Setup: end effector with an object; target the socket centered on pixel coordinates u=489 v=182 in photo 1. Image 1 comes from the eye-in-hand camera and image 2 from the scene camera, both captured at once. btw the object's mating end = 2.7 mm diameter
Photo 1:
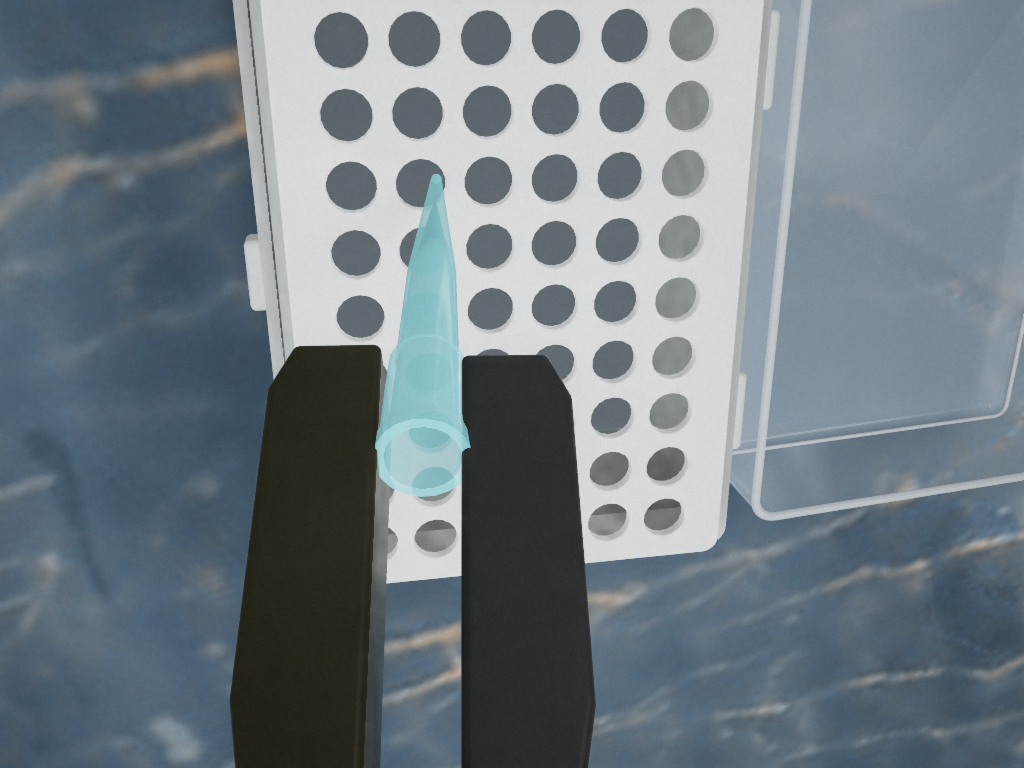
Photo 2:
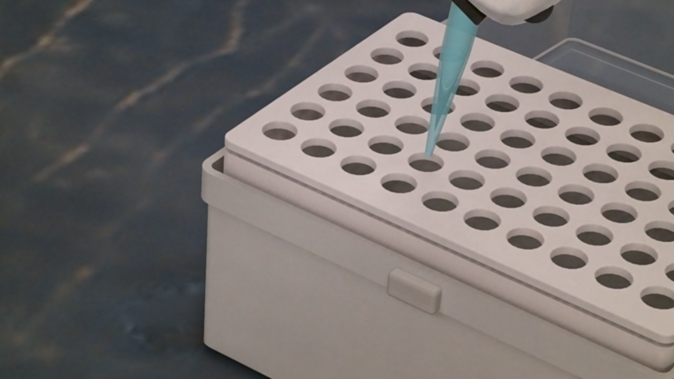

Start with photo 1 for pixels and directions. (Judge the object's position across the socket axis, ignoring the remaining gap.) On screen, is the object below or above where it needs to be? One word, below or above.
above

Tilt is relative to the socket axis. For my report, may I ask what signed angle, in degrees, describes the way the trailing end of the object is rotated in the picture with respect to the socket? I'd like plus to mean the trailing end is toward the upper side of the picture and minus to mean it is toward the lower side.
-11.1°

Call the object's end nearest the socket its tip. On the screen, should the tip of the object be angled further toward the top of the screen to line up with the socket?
No

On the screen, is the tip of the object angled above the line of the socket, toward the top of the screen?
Yes

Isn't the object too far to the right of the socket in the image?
No

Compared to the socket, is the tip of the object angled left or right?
Right.
